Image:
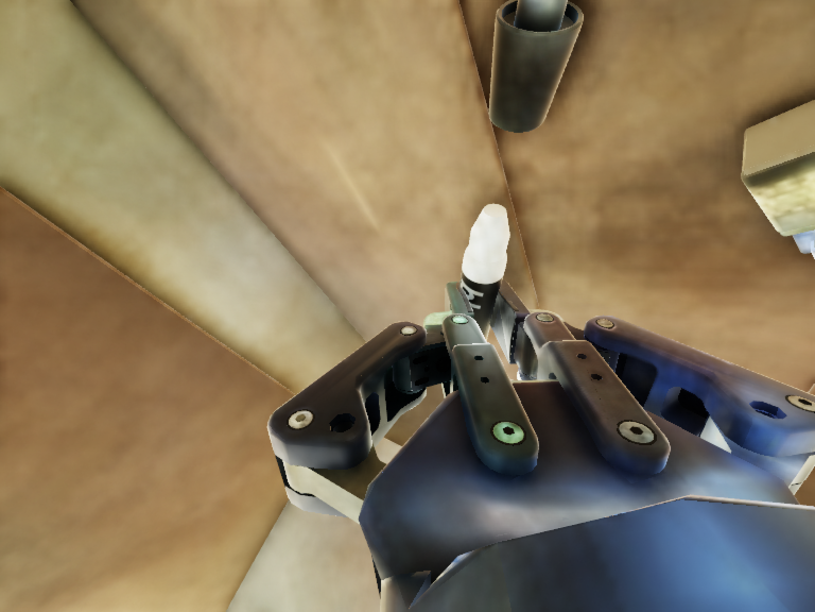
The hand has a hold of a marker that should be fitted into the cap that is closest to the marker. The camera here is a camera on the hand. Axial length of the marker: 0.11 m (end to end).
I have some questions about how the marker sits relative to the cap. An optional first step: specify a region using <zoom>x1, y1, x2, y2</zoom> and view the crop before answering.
<zoom>310, 10, 600, 300</zoom>
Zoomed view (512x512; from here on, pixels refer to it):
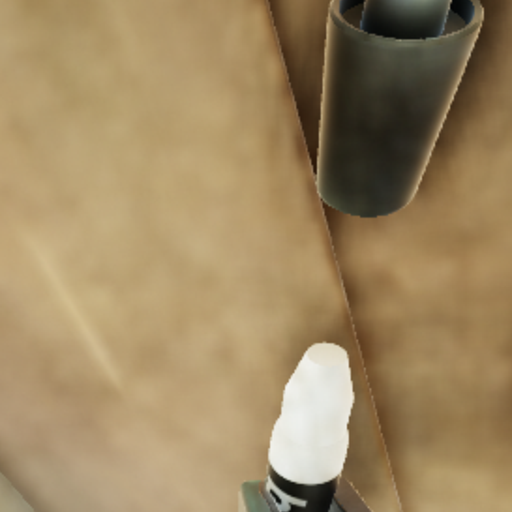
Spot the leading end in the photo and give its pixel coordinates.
[326, 354]
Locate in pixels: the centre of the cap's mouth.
[365, 186]
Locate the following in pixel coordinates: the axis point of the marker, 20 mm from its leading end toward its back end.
[311, 430]
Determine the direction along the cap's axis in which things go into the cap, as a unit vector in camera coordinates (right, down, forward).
[-0.04, -0.51, -0.86]
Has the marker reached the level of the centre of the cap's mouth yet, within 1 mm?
No
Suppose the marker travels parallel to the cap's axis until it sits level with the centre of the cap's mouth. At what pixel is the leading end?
[362, 197]
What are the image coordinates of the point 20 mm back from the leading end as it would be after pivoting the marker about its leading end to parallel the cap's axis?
[312, 419]
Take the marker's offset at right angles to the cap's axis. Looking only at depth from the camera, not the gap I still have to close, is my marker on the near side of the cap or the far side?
It's on the near side.
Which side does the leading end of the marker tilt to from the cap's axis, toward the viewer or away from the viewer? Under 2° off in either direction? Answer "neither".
Away
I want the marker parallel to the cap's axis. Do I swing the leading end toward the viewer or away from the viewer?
Toward
